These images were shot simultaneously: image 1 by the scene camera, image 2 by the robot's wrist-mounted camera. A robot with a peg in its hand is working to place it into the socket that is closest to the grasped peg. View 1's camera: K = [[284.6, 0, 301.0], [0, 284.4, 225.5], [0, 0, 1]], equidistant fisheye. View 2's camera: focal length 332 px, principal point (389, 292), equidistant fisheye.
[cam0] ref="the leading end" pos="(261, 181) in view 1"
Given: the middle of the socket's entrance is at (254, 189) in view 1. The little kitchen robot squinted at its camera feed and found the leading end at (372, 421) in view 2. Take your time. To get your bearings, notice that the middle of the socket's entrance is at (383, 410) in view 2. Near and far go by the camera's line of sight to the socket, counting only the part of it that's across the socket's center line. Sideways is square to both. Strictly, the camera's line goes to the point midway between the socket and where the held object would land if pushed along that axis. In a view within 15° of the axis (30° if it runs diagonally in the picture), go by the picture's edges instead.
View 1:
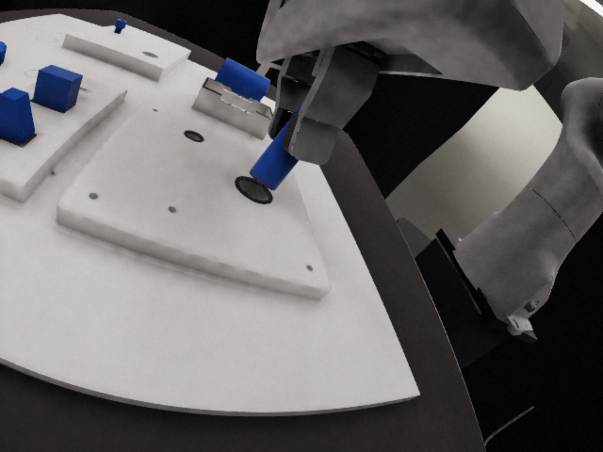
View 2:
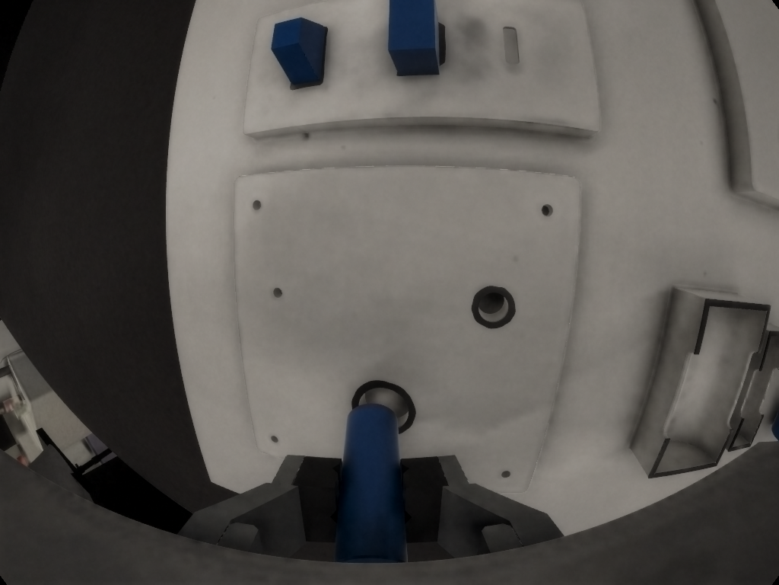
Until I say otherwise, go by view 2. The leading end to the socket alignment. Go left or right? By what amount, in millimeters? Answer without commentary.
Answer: right, 2 mm
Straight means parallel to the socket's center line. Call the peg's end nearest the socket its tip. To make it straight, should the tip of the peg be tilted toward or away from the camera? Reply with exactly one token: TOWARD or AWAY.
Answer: AWAY
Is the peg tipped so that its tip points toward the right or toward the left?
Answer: Its tip points toward the left.
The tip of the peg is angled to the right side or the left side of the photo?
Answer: It is angled to the left side.
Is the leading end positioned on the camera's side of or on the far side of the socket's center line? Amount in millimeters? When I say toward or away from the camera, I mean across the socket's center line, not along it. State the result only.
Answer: far side, 1 mm
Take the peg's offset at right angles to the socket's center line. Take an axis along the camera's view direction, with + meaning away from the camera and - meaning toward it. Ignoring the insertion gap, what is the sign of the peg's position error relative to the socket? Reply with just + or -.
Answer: +
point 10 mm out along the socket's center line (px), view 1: (263, 174)
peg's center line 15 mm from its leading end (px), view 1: (280, 157)
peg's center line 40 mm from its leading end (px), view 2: (371, 532)
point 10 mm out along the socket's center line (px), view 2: (376, 426)
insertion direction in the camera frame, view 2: [0.21, -0.19, 0.96]
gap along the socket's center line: 7 mm
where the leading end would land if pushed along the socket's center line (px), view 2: (377, 410)
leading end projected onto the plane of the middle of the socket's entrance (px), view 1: (255, 192)
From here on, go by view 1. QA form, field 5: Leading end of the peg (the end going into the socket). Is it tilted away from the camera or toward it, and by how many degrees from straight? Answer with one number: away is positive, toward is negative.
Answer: -17°
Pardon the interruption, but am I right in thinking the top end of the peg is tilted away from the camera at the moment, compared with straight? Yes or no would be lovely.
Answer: Yes
